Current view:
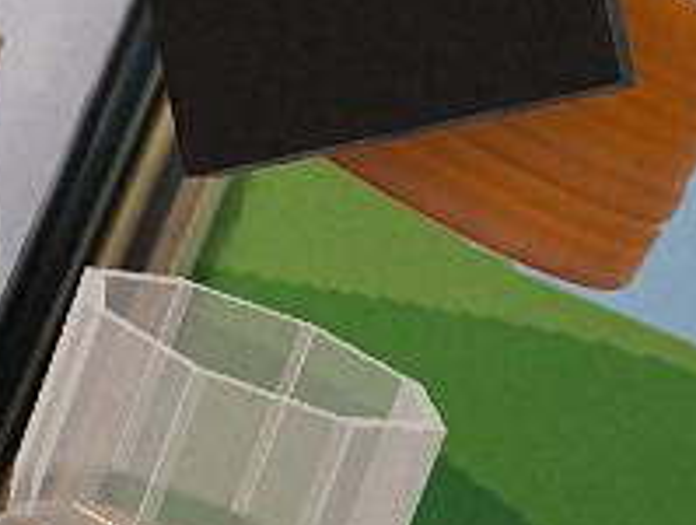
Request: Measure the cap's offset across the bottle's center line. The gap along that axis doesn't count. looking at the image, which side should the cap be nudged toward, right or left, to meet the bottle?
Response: left
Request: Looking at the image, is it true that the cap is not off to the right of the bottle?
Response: No
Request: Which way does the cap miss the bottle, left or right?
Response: right
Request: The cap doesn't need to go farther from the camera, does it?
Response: No, it doesn't.
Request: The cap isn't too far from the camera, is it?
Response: Yes, it is.
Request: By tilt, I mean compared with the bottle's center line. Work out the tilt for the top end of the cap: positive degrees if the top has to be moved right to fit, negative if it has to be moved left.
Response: -9°
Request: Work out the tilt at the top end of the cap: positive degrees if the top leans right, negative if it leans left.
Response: +9°
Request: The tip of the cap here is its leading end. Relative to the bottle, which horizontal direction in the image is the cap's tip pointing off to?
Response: Left
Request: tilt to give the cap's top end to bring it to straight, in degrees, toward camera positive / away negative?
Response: -3°
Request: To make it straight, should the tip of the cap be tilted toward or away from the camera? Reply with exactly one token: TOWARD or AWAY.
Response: TOWARD
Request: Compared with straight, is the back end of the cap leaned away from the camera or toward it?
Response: Toward the camera
